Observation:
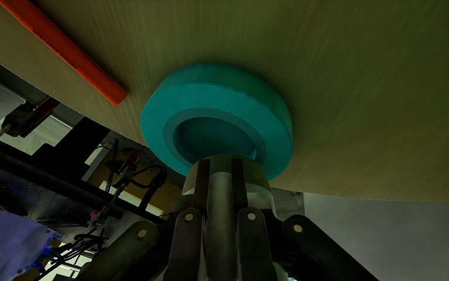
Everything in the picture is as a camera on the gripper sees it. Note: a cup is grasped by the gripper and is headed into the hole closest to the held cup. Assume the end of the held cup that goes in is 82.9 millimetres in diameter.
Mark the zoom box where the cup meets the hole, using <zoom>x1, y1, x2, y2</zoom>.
<zoom>140, 51, 370, 281</zoom>
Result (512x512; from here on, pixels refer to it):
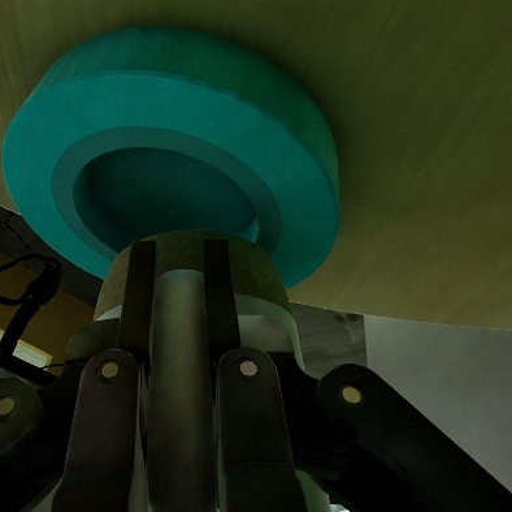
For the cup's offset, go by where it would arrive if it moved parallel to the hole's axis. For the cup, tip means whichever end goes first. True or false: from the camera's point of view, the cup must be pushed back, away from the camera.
False
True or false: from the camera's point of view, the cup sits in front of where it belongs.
False
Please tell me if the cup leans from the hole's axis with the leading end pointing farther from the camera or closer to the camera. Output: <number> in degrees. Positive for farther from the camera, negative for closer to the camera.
-2
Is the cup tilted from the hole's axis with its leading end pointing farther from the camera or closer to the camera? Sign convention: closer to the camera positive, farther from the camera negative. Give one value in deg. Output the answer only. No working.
2
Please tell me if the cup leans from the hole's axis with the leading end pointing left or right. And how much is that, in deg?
left, 13°
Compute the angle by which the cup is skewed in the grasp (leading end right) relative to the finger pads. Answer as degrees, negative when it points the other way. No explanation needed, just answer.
0
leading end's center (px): x=191, y=271
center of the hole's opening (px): x=163, y=218
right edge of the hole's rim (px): x=254, y=242
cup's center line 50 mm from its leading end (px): x=195, y=382
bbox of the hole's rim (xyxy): [73, 146, 258, 272]
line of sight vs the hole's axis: 52°
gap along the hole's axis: 9.8 mm
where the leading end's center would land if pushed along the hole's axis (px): x=194, y=254
